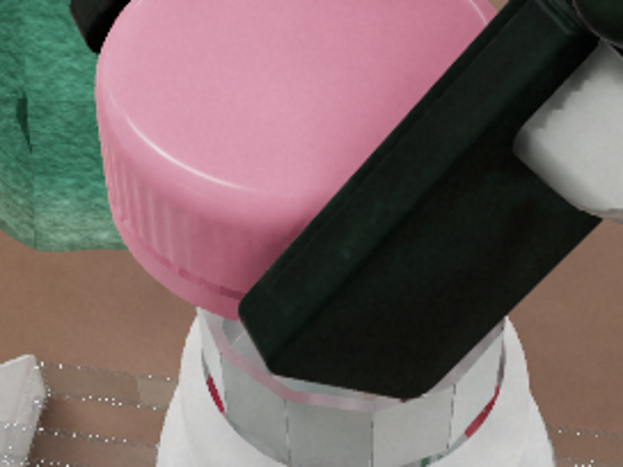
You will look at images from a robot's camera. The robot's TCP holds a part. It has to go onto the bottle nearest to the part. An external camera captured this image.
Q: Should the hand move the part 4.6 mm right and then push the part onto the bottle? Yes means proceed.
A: No. Tilt the part's back end 2° left, pivoting on its leading end. Then make that move, and guide it straight on.
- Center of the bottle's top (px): x=350, y=276
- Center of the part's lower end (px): x=303, y=169
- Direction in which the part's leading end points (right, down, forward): [0.09, 0.68, 0.73]
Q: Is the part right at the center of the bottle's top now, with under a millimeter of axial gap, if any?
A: No
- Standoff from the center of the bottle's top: 16.9 mm
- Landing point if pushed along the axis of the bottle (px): x=307, y=269
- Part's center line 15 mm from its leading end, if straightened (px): x=298, y=64
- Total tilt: 2°
